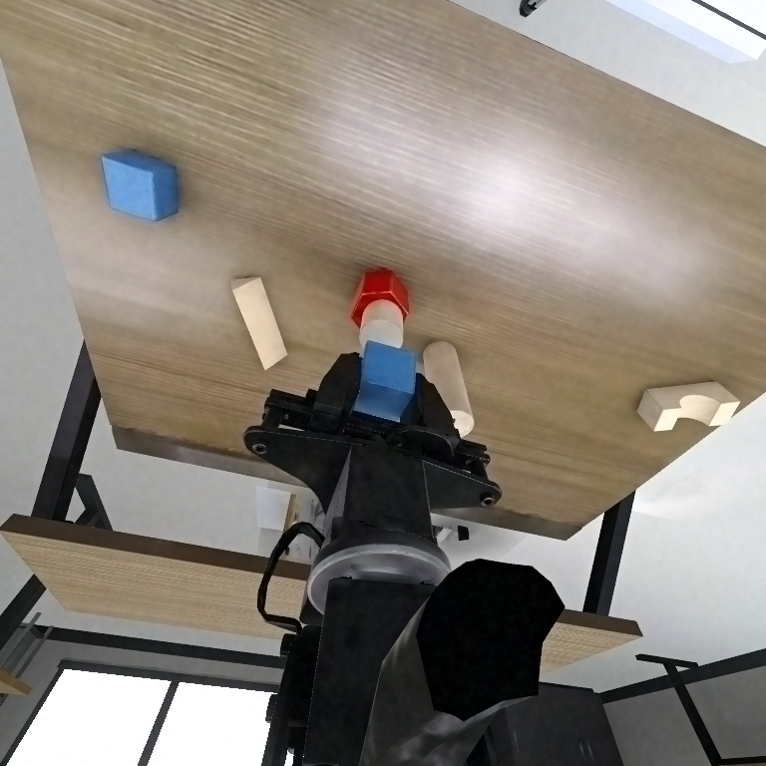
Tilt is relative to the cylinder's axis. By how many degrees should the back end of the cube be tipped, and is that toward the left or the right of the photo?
3.4°, toward the right.
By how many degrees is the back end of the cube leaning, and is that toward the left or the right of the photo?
3.4°, toward the left.
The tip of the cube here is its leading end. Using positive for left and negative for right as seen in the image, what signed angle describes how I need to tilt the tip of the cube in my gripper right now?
3.4°
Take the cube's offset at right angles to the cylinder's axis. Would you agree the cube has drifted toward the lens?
Yes
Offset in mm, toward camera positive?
5 mm
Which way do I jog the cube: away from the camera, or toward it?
away
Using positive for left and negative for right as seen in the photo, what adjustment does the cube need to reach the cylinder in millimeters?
+4 mm
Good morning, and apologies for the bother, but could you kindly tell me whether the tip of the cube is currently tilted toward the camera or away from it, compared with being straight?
Toward
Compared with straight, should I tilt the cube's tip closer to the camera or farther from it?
Farther from the camera.
